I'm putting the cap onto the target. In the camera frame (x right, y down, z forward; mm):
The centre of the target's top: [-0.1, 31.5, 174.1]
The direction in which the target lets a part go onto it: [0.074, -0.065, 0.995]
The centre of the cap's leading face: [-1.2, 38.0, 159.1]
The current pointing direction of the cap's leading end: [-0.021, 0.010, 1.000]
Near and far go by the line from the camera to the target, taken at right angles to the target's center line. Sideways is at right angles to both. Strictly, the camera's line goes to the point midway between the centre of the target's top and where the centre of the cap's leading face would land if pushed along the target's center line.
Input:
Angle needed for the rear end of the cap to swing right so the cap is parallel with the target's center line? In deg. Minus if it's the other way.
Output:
-4.1

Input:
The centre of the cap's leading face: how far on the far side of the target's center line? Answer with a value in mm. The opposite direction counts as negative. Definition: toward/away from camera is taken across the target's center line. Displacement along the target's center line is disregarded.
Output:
5.3

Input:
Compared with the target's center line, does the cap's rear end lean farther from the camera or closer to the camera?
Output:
closer
